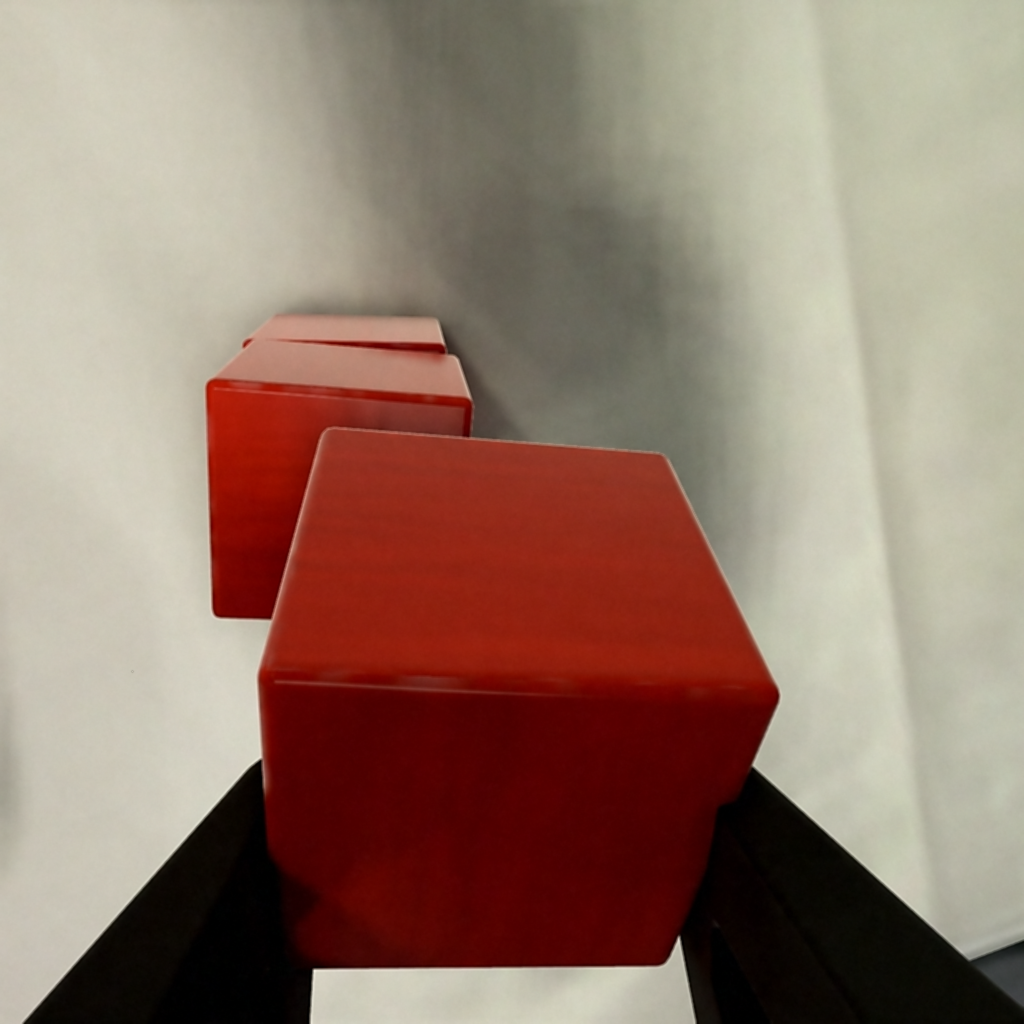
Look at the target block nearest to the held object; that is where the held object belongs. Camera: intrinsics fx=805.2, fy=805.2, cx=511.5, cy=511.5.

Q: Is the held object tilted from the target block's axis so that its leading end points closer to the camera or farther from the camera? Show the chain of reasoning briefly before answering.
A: Leading end at (481, 574)
30 mm back along its center line: (500, 839)
If it were straight, that would be at (522, 770)
The difference has a component of 75.5 px farther from the camera
At about 11.92 px/mm, that's 75.5 / 11.92 = 6.3 mm
Its tail end leans asin(6.3 / 30) = 12° that way, so its leading end points closer to the camera
Answer: Closer
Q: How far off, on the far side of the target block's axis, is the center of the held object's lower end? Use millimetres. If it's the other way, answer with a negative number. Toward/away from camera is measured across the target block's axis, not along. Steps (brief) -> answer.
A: Leading end at (481, 574), target block at (338, 513)
Gap along the axis ≈ 22.8 mm
Pushed straight on, it lands at (465, 497)
Its miss has a component of 17.0 px closer to the camera
Scale that way ≈ 7.44 px/mm
Offset = 17.0 / 7.44 = 2.3 mm
Answer: -2.3
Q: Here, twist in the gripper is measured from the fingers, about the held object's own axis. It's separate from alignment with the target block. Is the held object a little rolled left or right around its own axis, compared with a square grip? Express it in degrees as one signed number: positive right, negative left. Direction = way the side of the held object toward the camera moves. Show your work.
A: Across its leading end, its midline runs from (321, 565) to (634, 583)
Square in the fingers, that would run from (323, 586) to (637, 563)
So it's rolled about 9° right
Answer: +9
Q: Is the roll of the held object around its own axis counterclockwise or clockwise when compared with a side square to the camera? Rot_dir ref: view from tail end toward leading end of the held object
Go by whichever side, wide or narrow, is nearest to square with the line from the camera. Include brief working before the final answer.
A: Across its leading end, its midline runs from (321, 565) to (634, 583)
Square to the camera, that would run from (323, 586) to (637, 563)
So it's rolled about 9° clockwise
Answer: Clockwise
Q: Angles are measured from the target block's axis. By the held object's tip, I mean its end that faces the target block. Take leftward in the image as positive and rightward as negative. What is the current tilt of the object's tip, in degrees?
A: -2°
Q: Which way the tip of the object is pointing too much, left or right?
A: It points too much to the right.
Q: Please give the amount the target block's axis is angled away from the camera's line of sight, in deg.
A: 22°
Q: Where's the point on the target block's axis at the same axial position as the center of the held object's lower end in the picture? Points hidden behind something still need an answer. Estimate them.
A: (321, 596)
